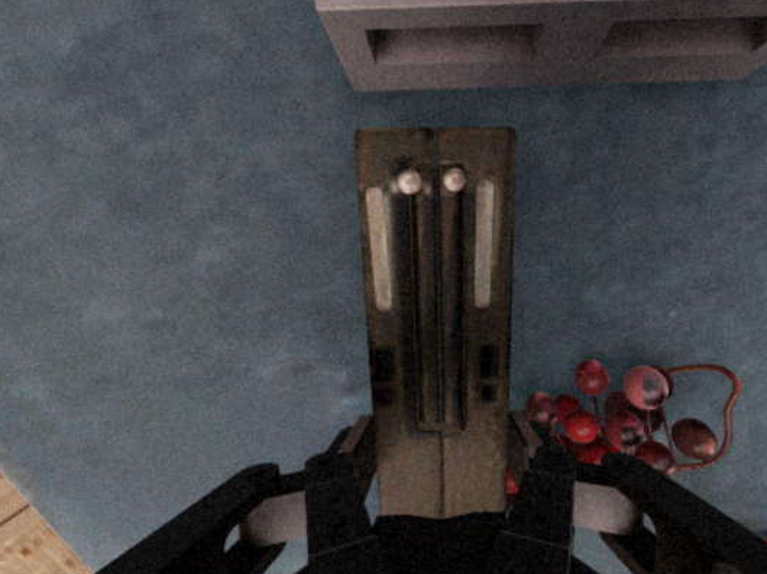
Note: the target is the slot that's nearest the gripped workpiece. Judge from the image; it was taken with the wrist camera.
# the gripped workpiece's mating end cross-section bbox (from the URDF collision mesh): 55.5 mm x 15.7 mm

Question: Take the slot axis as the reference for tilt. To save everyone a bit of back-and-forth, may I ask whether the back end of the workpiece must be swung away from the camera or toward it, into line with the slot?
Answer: Toward

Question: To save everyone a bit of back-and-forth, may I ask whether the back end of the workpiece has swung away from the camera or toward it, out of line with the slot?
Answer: Away

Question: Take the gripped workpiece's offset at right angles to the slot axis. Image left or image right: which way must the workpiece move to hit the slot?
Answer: Image right

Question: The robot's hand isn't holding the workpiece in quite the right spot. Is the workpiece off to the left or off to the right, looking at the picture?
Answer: It's off to the left.

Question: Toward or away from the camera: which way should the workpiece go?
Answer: Toward the camera

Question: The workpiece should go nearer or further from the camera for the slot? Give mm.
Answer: Nearer, 5.8 mm.

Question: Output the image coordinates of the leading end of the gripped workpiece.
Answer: [435, 134]

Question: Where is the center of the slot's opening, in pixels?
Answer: [454, 46]

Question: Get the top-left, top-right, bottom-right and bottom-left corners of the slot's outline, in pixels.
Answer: [364, 29], [546, 23], [532, 60], [375, 65]

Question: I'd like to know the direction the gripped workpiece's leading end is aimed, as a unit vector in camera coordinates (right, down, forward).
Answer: [-0.02, -0.98, -0.21]

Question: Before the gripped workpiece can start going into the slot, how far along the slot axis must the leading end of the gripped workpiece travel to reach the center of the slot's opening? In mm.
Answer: 25.3 mm

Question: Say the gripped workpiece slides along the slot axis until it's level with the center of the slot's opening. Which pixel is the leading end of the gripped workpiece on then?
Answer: [433, 58]
